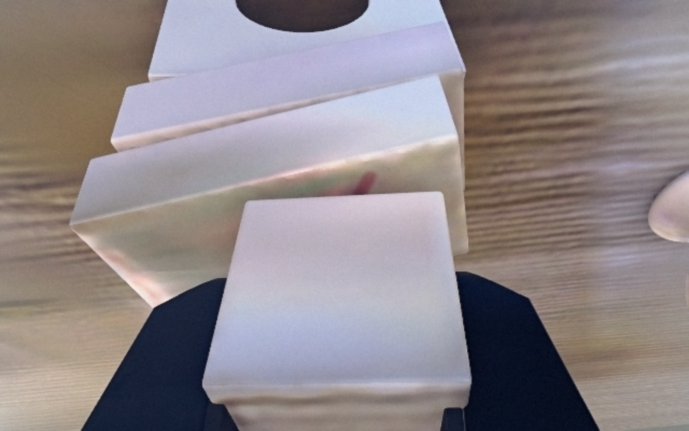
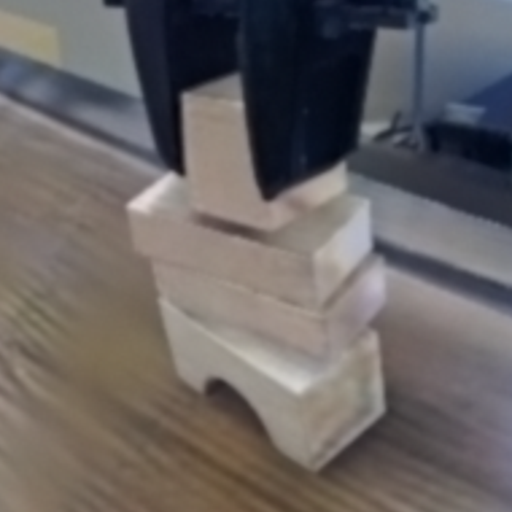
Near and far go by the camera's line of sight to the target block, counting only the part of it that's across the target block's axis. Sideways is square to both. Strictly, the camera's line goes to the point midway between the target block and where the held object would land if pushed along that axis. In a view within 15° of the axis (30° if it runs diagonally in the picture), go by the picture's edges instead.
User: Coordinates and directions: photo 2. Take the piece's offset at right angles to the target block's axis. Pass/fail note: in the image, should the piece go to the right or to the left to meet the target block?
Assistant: To the left
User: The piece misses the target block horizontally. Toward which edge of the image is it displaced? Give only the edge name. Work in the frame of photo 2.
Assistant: right
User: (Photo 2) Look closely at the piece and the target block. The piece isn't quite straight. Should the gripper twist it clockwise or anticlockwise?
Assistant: anticlockwise
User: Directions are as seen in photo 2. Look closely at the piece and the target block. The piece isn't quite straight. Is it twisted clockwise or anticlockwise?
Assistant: clockwise
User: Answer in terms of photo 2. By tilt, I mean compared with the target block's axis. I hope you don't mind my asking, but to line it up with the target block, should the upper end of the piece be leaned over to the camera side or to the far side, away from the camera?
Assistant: Camera side
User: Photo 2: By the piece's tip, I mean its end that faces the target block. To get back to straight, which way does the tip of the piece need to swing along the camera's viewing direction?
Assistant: Away from the camera
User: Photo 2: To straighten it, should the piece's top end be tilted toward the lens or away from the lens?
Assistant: Toward the lens, 8 degrees.
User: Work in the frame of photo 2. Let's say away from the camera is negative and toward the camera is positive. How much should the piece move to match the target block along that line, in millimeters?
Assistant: -8.3 mm
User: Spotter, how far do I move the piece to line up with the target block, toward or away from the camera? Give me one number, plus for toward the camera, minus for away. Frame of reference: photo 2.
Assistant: -8.3 mm
